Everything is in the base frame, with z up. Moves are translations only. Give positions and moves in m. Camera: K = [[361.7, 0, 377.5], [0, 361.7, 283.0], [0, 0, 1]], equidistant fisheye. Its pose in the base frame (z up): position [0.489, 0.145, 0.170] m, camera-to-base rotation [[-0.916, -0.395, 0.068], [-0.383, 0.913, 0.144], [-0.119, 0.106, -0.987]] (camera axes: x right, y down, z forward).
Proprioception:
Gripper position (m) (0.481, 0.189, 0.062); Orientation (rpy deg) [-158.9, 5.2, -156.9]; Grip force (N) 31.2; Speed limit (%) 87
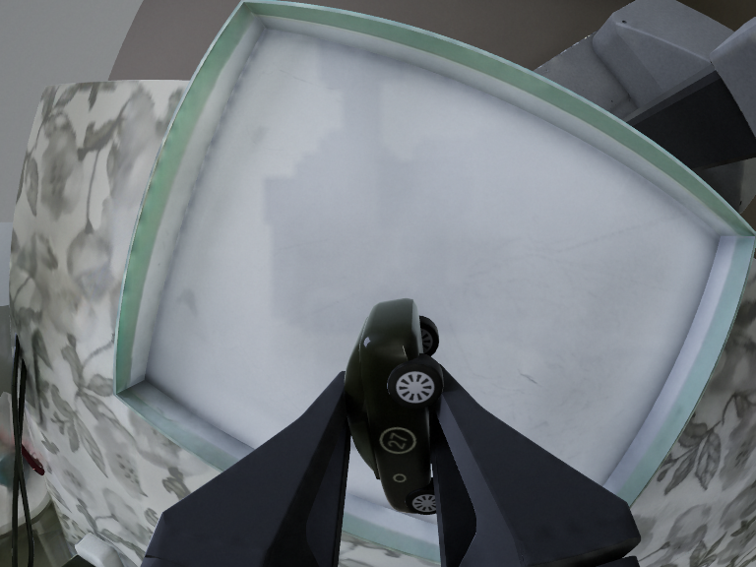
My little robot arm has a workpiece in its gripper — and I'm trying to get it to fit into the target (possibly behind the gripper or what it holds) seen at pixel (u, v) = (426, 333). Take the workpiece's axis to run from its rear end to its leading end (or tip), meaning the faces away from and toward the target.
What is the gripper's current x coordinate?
0.481 m
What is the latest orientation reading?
[-158.9, 5.2, -156.9]
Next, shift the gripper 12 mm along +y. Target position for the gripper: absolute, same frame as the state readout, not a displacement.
(0.481, 0.201, 0.062)
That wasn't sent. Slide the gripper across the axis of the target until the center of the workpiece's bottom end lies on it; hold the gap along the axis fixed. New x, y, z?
(0.483, 0.174, 0.062)
